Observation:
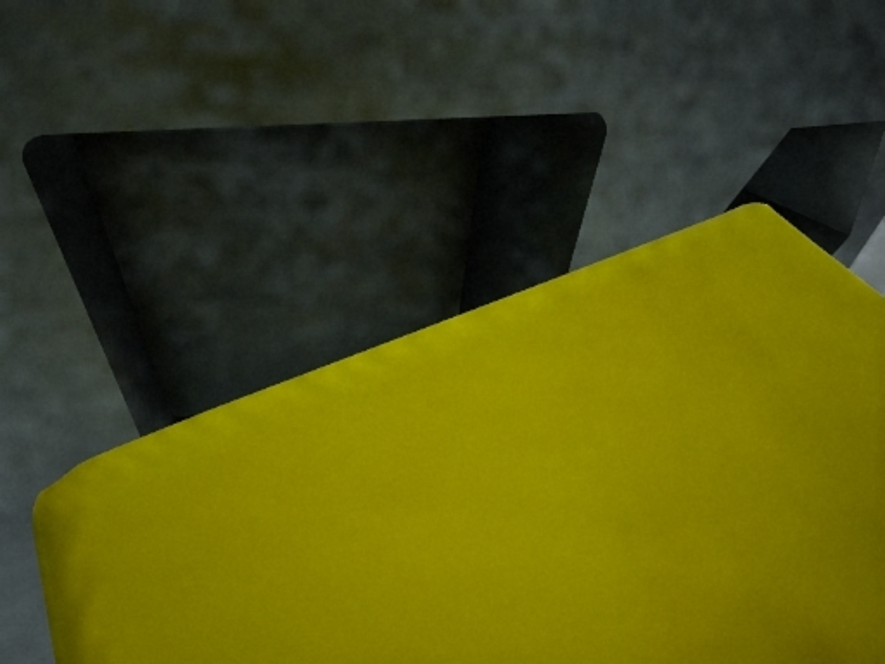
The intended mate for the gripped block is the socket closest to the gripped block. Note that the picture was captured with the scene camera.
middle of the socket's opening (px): (383, 352)
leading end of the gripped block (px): (445, 449)
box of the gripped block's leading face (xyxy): [6, 187, 760, 642]
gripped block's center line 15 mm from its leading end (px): (543, 599)
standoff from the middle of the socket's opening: 15.1 mm
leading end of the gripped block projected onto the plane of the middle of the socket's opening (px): (385, 353)
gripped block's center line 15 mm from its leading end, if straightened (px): (537, 596)
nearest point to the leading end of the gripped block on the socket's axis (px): (443, 448)
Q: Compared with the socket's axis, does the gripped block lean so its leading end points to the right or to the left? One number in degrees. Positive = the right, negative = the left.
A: -1
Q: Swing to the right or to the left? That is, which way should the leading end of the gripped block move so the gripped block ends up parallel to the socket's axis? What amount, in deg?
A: right, 1°
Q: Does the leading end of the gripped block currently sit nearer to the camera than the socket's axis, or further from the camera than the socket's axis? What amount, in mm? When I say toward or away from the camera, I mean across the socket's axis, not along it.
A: further, 0.3 mm
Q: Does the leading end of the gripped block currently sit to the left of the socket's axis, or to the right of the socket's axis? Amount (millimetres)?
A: right, 0.1 mm
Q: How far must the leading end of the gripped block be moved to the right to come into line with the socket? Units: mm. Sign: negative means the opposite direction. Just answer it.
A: -0.1
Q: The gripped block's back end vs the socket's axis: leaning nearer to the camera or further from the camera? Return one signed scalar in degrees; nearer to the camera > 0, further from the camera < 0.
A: -18
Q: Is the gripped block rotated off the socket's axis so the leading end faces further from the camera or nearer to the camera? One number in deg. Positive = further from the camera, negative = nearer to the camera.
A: -18
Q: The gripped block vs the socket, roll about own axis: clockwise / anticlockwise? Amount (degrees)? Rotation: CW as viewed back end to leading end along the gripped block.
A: anticlockwise, 1°
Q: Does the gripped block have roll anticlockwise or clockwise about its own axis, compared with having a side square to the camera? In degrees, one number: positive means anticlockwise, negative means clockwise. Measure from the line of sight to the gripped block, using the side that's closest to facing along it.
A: -24
